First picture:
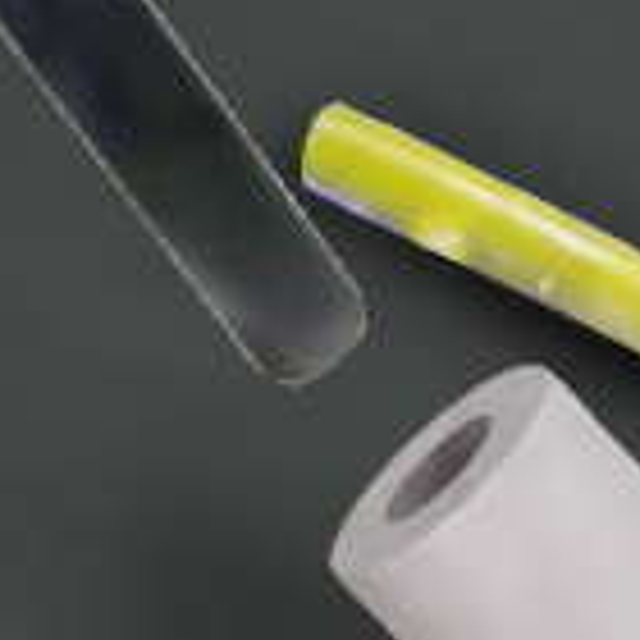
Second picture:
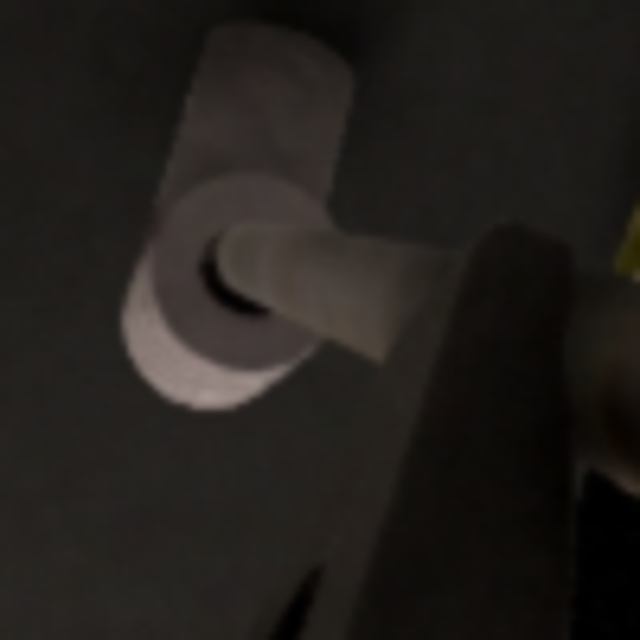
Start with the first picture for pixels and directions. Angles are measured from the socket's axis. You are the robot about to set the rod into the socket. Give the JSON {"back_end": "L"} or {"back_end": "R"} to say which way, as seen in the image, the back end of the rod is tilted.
{"back_end": "R"}
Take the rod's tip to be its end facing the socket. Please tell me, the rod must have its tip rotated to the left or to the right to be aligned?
To the right.
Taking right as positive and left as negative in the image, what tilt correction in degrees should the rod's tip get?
7°
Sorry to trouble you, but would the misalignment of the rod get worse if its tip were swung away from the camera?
Yes
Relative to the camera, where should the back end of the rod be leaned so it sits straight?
Away from the camera
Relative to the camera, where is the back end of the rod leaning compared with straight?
Toward the camera
